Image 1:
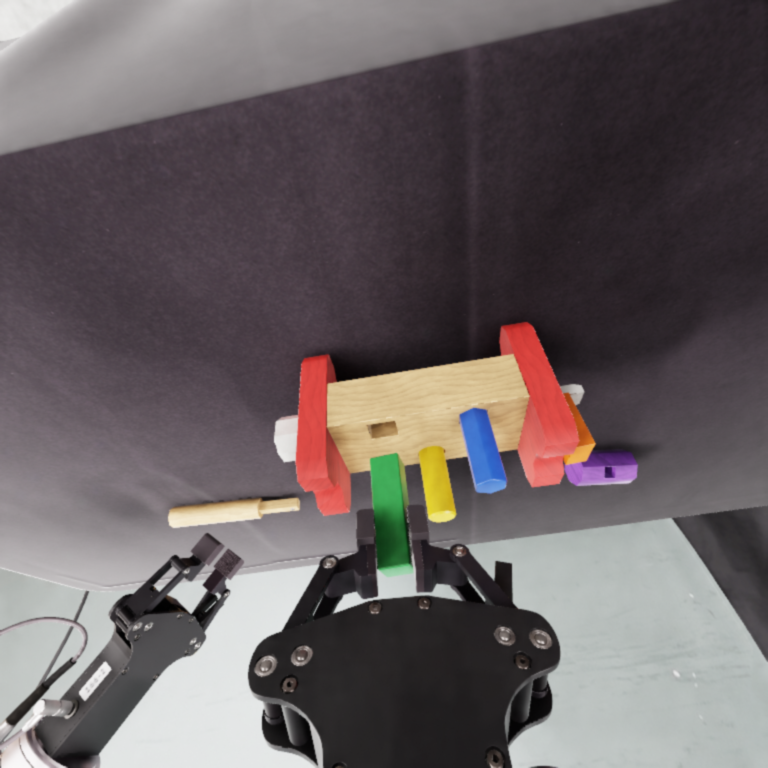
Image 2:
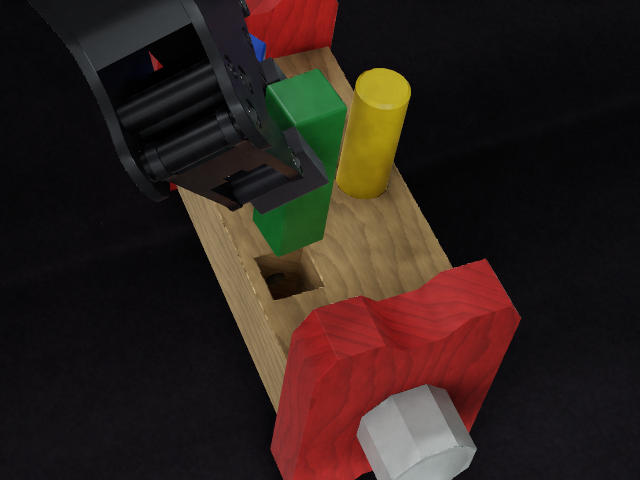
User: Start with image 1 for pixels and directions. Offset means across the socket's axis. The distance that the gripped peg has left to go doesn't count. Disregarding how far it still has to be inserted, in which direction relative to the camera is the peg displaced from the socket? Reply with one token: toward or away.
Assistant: toward
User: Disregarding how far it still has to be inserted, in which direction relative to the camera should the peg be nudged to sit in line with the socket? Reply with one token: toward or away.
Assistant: away
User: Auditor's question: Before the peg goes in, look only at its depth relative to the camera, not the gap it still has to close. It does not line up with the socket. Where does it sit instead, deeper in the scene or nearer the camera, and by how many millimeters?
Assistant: Nearer the camera, 2 mm
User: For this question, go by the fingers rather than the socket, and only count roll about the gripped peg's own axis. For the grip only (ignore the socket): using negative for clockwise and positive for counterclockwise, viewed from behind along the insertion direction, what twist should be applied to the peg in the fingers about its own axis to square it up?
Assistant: -14°
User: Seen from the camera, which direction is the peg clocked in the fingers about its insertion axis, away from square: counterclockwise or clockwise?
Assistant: counterclockwise
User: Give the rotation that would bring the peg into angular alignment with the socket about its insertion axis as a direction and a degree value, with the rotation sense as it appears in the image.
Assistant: clockwise 7 deg
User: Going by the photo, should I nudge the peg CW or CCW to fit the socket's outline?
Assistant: Nudge it 7° CW.
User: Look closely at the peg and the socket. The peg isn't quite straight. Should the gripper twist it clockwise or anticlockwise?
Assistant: clockwise
